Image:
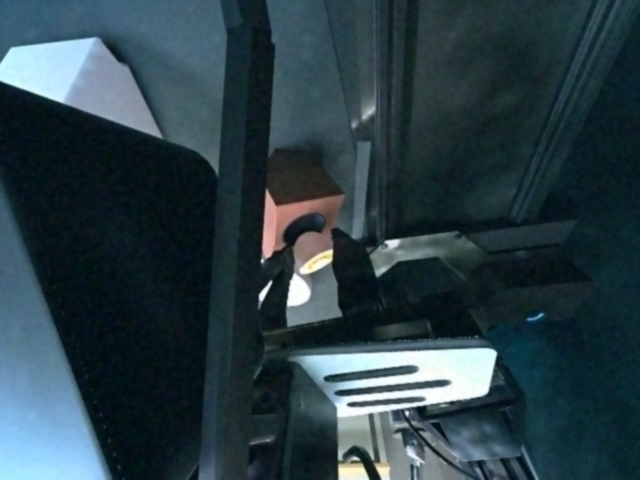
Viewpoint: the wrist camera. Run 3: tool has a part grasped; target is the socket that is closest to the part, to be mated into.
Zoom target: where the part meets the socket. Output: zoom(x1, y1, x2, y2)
zoom(250, 200, 350, 300)
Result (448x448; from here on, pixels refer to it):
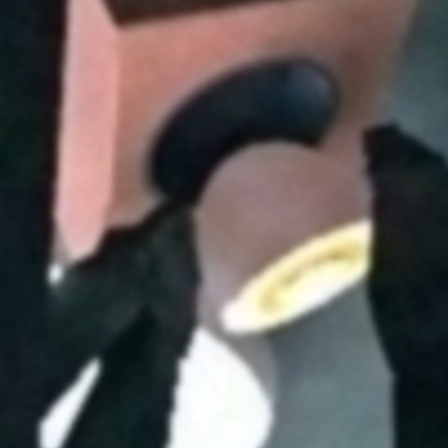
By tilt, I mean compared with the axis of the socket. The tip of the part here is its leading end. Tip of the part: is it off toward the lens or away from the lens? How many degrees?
Toward the lens, 9°
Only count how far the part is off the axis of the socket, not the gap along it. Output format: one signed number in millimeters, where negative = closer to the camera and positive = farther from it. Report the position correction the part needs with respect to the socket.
-4.1
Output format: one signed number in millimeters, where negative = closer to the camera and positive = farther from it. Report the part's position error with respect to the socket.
4.1
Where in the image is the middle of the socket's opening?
(244, 139)
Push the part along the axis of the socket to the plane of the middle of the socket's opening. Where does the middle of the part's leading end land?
(238, 155)
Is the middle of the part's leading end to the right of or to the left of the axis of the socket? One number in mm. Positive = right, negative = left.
-2.6
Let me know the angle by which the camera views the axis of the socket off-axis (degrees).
55°
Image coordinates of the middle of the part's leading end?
(240, 158)
